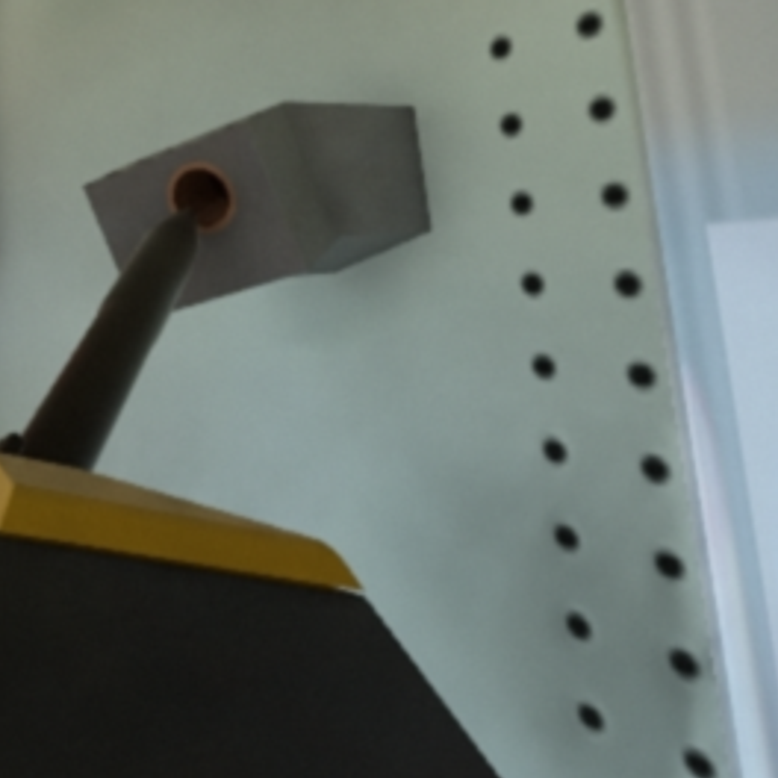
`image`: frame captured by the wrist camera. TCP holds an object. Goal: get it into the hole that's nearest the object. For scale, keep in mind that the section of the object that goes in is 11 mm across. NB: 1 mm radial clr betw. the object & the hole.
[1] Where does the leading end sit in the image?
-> [189, 214]
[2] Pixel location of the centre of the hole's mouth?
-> [200, 198]
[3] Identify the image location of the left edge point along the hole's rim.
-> [172, 194]
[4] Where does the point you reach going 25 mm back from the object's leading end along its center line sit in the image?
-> [161, 263]
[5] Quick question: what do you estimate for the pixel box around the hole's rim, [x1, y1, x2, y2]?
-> [173, 168, 229, 227]
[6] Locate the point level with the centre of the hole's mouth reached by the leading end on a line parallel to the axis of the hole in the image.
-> [194, 211]
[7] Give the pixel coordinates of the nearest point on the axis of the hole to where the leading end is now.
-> [195, 201]
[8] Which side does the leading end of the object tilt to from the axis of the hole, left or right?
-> Left
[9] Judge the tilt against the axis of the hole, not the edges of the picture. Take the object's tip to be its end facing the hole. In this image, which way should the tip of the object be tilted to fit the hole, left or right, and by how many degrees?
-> Right, 11 degrees
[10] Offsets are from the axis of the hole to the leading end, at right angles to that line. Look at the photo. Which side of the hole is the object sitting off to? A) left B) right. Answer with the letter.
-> A
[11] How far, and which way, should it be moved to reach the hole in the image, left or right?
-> 1.6 mm right
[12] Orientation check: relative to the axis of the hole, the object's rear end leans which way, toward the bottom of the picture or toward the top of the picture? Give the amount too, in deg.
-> 5° down
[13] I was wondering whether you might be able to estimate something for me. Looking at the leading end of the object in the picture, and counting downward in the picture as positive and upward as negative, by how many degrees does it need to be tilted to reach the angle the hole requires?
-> +5°
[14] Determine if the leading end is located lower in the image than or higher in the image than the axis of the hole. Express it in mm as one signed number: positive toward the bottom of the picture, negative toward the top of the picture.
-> 3.2
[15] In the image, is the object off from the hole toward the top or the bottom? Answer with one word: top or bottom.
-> bottom
